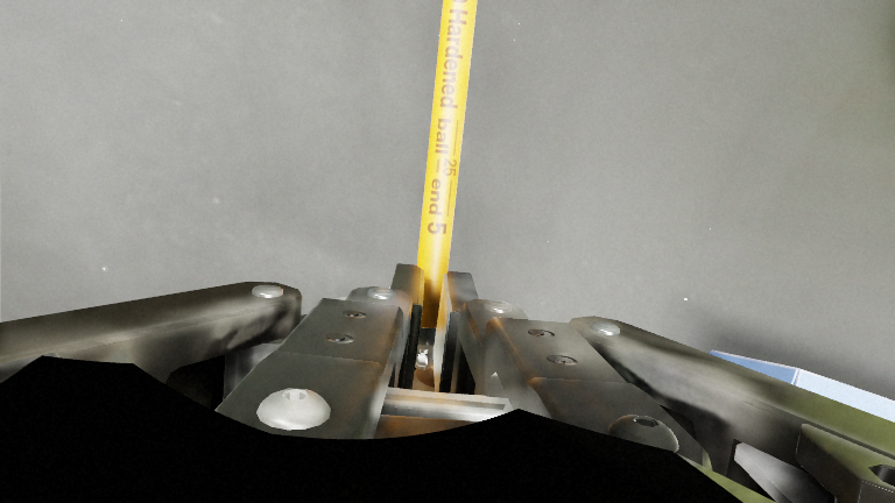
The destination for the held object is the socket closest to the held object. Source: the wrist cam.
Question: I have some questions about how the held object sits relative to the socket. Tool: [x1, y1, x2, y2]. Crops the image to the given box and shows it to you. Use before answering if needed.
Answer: [340, 260, 500, 420]
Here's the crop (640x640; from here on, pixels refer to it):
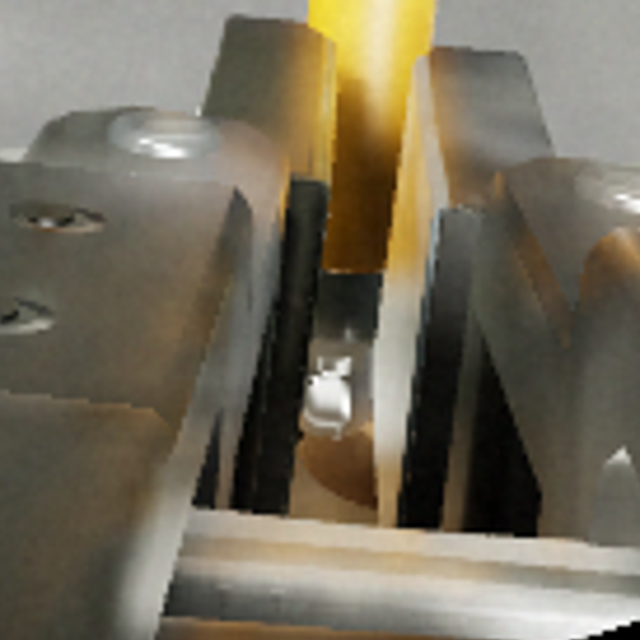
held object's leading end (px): [327, 427]
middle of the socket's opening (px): [373, 464]
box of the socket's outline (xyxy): [299, 419, 445, 511]
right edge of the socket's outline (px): [445, 486]
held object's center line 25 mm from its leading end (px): [367, 40]
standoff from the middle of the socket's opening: 2 mm
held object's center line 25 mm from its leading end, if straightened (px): [434, 80]
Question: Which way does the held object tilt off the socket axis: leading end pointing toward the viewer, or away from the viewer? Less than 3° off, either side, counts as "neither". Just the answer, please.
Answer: toward
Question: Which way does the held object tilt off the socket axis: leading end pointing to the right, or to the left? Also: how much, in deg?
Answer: right, 11°
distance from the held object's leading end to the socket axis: 3 mm
